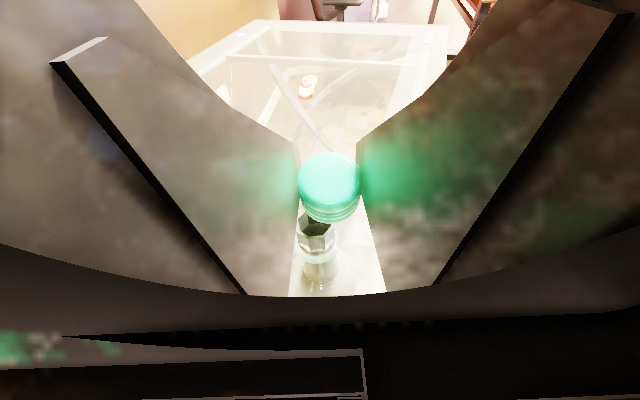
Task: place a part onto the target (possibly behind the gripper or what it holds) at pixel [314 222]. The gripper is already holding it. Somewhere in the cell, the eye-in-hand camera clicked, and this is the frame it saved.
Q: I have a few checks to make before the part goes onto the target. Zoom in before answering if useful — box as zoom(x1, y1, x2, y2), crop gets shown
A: zoom(270, 160, 380, 270)
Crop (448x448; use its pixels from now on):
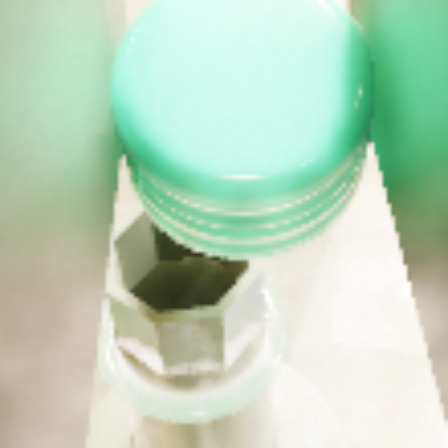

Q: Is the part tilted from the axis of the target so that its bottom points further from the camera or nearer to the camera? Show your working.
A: If it were straight, the part would be seen about 41° from end-on
It's seen about 27° from end-on
Its rear end leans 41 - 27 = 14° nearer to the camera, so its bottom points further from the camera
Answer: further

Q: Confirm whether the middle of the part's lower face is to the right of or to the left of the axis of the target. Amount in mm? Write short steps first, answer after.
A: Bottom at [245, 148], target at [181, 253]
Gap along the axis ≈ 18.4 mm
Pushed straight on, it lands at [250, 248]
Its miss has a component of 69.5 px to the right
Scale that way ≈ 8.24 px/mm
Offset = 69.5 / 8.24 = 8.4 mm
Answer: 8.4 mm right

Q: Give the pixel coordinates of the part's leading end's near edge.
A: [258, 260]

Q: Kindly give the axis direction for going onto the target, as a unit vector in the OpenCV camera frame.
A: [0.06, 0.65, 0.76]

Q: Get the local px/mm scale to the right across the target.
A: 8.2

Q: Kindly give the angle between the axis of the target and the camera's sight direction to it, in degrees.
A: 36

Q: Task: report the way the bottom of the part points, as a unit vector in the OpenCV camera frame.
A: [0.06, 0.44, 0.90]

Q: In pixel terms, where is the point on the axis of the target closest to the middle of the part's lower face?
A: [167, 154]
